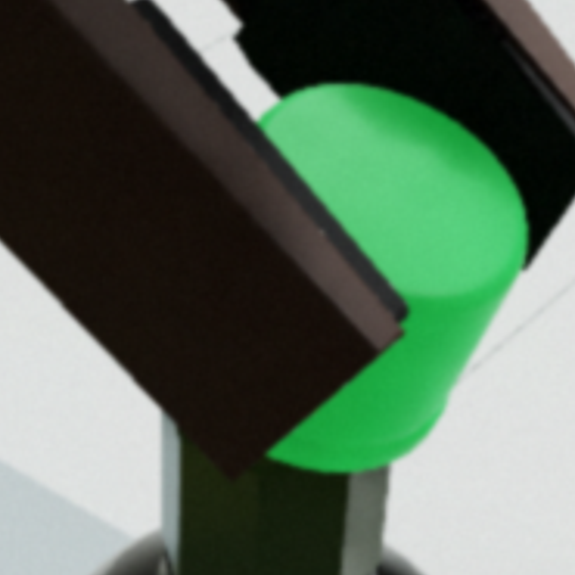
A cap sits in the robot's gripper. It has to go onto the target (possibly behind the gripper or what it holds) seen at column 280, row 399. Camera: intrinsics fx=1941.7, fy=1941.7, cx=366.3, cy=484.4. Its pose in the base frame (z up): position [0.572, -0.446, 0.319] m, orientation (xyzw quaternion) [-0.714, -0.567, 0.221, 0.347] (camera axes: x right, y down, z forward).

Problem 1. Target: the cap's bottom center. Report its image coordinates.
x=306, y=354

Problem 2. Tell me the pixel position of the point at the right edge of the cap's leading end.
x=442, y=391

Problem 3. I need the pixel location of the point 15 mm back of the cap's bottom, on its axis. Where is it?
x=356, y=257

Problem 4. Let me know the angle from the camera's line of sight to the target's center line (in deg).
51

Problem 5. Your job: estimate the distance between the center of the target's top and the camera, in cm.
20.5 cm

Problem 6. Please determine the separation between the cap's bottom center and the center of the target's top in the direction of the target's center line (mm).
6.7

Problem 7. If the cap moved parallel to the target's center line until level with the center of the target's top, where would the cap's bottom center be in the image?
x=302, y=404

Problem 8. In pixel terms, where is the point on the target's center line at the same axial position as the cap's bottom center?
x=283, y=348

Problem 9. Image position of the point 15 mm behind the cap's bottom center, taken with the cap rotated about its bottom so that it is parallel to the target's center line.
x=314, y=232

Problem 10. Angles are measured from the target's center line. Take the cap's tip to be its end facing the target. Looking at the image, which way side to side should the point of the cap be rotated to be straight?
Right

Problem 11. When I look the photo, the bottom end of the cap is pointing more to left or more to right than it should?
left

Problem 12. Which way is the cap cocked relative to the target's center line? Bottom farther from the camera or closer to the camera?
farther

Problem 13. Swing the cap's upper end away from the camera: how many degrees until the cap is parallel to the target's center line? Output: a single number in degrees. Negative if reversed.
10

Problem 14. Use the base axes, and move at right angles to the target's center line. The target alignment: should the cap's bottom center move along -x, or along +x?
-x

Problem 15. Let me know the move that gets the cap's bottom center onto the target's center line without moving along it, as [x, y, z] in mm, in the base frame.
[-1.3, -2.1, 0.0]

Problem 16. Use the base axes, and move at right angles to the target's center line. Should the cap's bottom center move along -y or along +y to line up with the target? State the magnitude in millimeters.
2.1 mm -y

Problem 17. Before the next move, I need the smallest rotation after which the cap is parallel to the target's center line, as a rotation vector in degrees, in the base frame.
[13, -14, 0]

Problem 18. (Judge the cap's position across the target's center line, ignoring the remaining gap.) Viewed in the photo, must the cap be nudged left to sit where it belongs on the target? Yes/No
Yes

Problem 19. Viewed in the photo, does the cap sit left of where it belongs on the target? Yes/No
No
